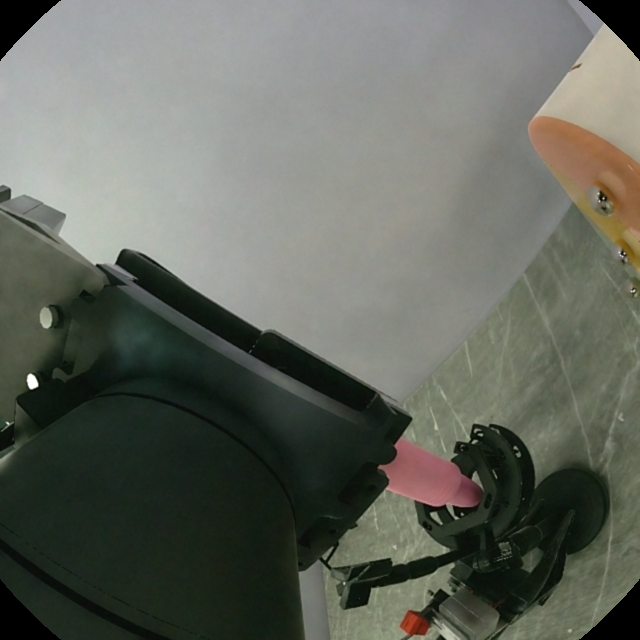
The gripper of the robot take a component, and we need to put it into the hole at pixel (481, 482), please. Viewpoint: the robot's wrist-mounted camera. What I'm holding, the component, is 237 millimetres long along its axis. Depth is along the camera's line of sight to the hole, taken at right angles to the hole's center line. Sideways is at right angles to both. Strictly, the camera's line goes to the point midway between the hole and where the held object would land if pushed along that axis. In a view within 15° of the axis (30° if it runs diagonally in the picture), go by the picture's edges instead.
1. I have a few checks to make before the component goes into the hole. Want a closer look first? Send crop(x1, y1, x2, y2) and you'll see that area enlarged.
crop(410, 430, 550, 570)
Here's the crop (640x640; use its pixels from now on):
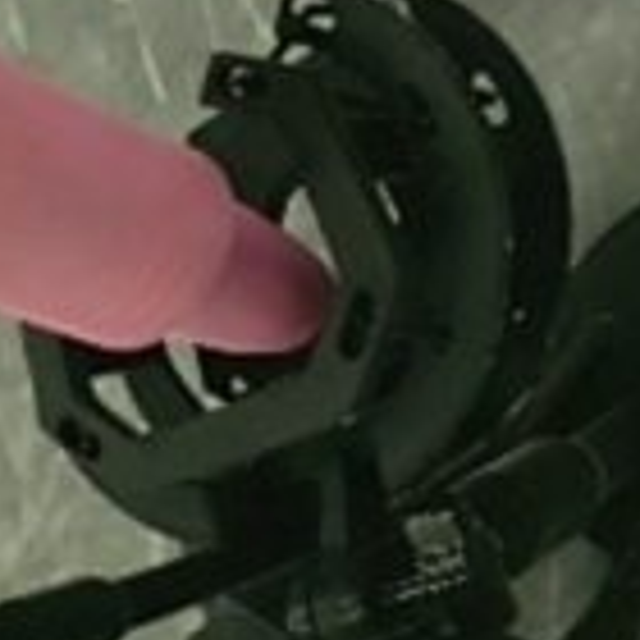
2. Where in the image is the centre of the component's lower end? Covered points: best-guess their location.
(297, 305)
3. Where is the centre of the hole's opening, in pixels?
(325, 242)
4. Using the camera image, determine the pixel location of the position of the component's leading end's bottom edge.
(290, 353)
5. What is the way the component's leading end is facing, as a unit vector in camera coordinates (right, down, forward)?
[0.85, 0.52, 0.06]
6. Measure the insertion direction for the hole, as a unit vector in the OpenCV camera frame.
[0.90, 0.27, 0.33]
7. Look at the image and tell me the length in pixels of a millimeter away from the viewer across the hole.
4.5
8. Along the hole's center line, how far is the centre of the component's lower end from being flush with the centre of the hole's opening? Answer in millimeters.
28 mm
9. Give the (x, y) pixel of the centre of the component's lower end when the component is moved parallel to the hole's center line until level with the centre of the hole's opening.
(385, 281)
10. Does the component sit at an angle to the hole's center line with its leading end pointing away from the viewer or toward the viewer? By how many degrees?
toward, 2°
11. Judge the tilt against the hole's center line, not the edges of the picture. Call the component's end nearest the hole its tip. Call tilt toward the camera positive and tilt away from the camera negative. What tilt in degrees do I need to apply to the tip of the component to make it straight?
-2°
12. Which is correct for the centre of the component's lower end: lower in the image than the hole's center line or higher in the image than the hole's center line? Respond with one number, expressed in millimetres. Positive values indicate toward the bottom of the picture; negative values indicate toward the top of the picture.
+10
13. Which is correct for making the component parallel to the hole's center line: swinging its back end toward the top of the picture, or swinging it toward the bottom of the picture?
down
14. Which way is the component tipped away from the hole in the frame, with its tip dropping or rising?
dropping
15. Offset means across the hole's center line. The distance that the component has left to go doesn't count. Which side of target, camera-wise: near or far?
Near.
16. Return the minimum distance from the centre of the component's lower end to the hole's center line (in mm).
16 mm
